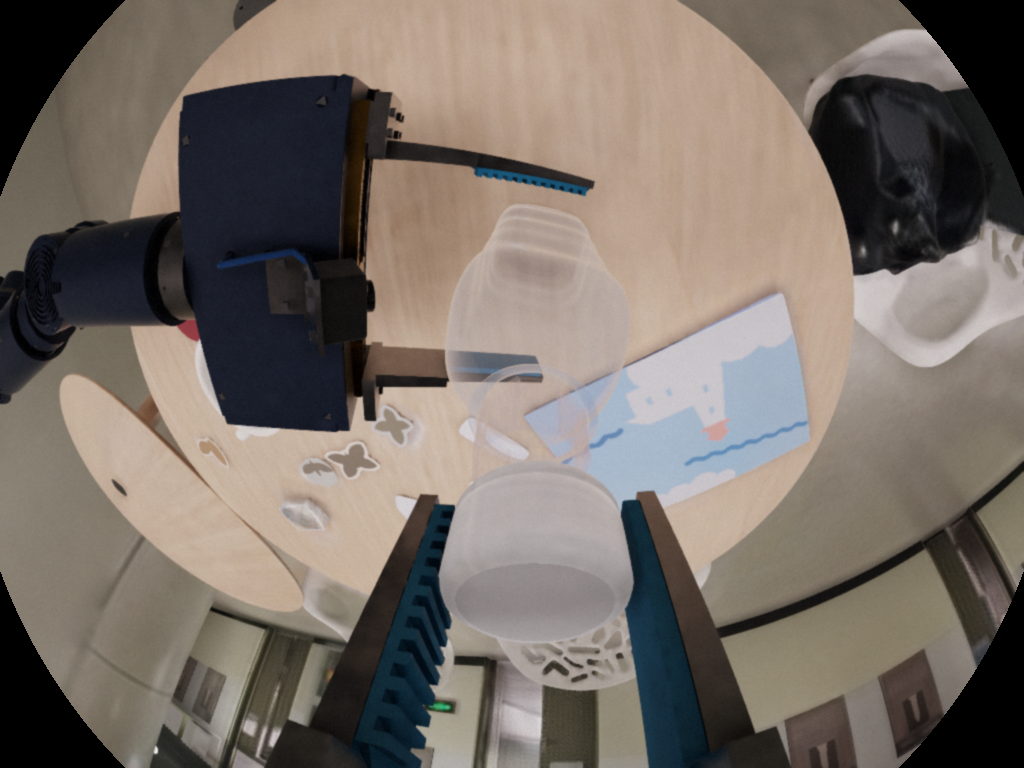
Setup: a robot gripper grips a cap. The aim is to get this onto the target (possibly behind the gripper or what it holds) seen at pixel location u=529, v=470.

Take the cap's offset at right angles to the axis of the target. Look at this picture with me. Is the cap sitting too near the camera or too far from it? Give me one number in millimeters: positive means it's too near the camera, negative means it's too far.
-1.6 mm
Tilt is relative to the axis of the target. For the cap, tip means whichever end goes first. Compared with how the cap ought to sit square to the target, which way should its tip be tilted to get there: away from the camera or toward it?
Toward it
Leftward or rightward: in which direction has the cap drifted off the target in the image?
Rightward
